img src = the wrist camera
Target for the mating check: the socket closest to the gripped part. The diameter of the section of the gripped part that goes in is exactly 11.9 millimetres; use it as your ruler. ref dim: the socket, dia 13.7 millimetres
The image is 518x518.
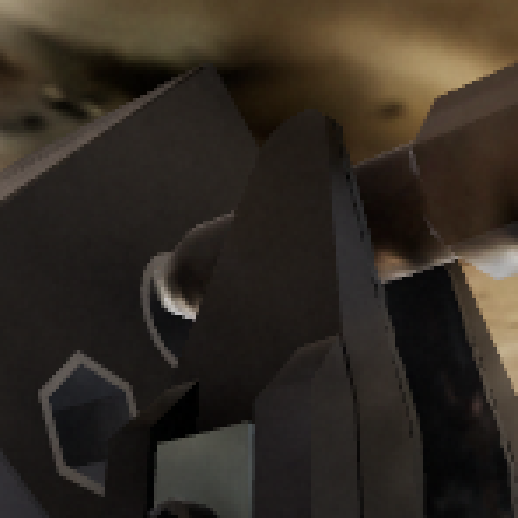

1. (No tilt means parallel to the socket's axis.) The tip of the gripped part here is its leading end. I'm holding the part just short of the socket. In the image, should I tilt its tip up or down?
Down
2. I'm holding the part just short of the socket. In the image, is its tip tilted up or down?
Up
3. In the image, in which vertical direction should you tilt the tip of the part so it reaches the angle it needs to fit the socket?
Down
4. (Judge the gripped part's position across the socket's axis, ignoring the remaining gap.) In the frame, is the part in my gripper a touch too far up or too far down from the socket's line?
up
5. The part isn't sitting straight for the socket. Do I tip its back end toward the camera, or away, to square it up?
Away
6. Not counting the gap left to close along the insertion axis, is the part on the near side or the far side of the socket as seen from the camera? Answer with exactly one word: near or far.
near
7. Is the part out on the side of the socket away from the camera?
No
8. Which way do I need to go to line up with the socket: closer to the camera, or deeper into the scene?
Deeper into the scene.
